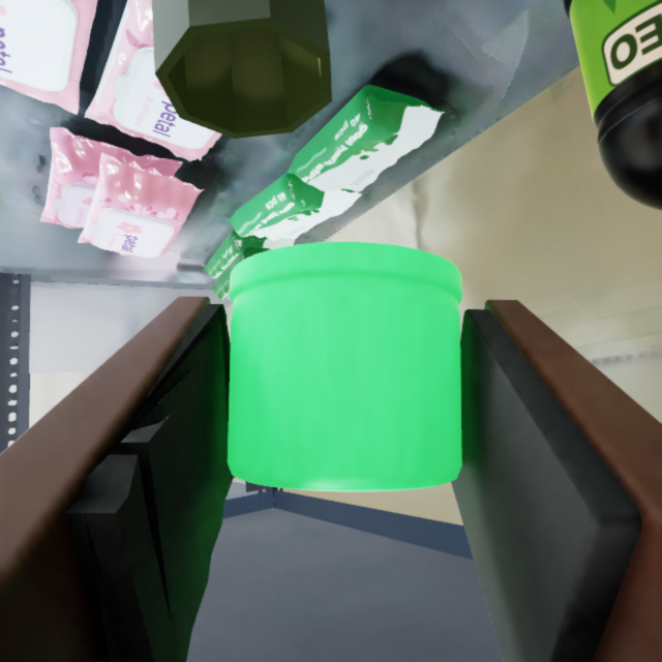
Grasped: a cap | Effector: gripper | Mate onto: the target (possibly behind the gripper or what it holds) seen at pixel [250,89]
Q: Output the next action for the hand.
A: Tilt the cap's rear end 7° right, pivoting on its leading end. Move the cap 10.4 mm left and 1.2 mm to the near side. Then guide it straight on.
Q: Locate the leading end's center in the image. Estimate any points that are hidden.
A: [345, 282]
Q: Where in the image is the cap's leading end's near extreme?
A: [352, 240]
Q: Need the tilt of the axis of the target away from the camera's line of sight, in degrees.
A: 53°
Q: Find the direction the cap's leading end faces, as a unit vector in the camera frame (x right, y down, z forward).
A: [0.01, -0.98, 0.18]
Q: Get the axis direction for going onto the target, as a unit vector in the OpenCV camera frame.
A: [-0.10, -0.98, 0.17]
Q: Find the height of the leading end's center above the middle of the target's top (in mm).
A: 28.9 mm
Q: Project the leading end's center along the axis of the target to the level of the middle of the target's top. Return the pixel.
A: [323, 89]
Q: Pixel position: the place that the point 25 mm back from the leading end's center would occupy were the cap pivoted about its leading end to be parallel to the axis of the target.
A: [366, 473]
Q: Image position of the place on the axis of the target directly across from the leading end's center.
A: [266, 287]
